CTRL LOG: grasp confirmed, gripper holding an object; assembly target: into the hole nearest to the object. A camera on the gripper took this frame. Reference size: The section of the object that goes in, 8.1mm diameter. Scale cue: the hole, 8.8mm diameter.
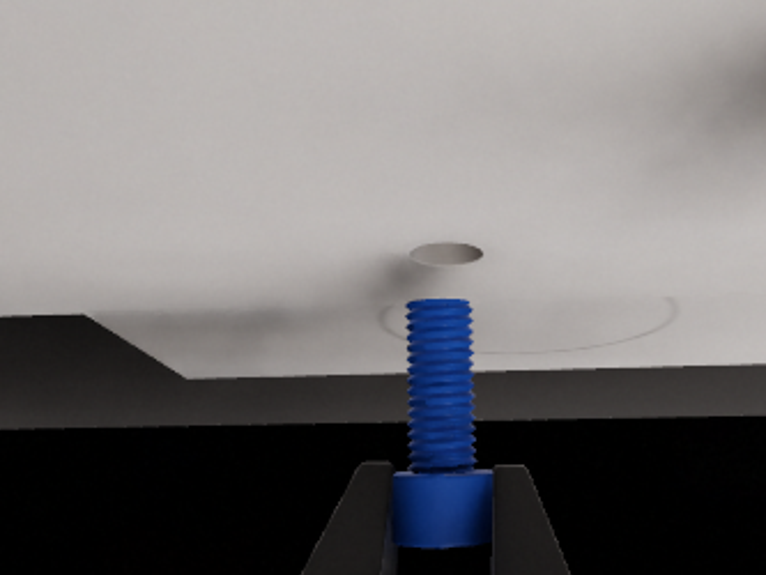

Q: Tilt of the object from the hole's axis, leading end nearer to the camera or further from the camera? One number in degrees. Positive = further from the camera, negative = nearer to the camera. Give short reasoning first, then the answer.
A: If it were straight, the object would be seen about 74° from end-on
It's seen about 83° from end-on
Its rear end leans 83 - 74 = 9° further from the camera, so its leading end points nearer to the camera
=> -9

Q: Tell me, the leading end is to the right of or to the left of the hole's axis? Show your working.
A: Leading end at (439,302), hole at (446,255)
Gap along the axis ≈ 7.0 mm
Pushed straight in, it lands at (438,247)
Its miss has a component of 7.6 px to the left
Scale that way ≈ 8.07 px/mm
Offset = 7.6 / 8.07 = 0.9 mm
=> Left

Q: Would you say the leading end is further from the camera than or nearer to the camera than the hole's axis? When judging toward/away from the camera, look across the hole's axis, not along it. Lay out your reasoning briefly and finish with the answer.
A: Leading end at (439,302), hole at (446,255)
Gap along the axis ≈ 7.0 mm
Pushed straight in, it lands at (438,247)
Its miss has a component of 7.7 px nearer to the camera
Scale that way ≈ 2.63 px/mm
Offset = 7.7 / 2.63 = 2.9 mm
=> Nearer
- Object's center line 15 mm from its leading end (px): (441,427)
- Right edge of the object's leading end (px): (473,302)
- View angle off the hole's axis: 71°
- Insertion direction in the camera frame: [-0.02, -0.97, 0.26]
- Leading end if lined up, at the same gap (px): (446,309)
